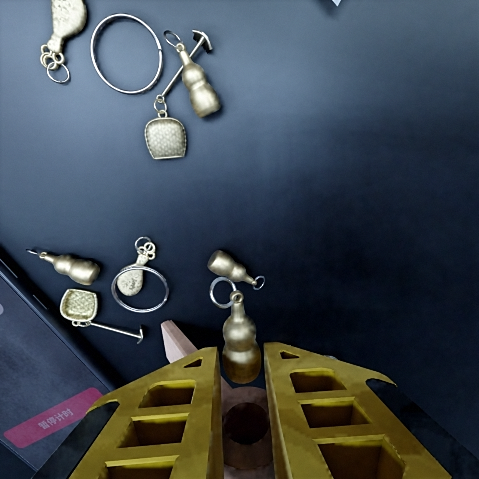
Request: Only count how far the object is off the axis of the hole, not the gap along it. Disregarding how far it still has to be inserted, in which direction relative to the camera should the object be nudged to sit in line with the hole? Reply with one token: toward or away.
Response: away
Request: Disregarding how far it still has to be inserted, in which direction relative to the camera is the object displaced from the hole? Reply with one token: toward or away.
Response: toward
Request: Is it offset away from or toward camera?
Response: Toward
